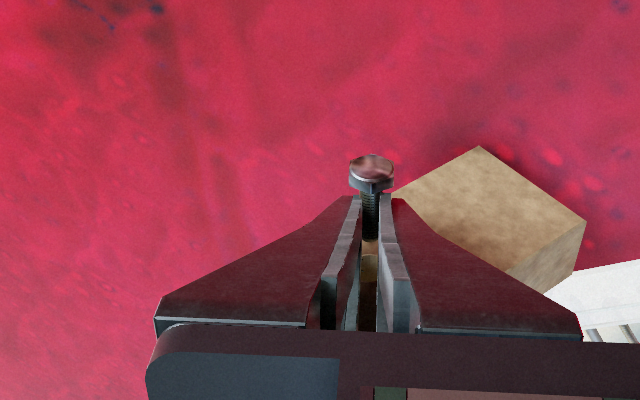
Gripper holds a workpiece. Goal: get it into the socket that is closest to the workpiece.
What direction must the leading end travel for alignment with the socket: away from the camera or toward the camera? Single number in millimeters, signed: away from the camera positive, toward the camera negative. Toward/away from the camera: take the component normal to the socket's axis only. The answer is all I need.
-2.5
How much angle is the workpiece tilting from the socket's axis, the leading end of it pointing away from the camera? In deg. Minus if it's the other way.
-4
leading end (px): (369, 236)
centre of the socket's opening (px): (369, 268)
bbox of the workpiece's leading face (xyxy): [358, 228, 381, 243]
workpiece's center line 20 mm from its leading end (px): (371, 167)
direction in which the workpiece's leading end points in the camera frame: [0.02, 0.78, 0.63]
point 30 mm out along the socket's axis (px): (370, 174)
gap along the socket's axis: 8.4 mm
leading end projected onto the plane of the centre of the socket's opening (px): (369, 260)
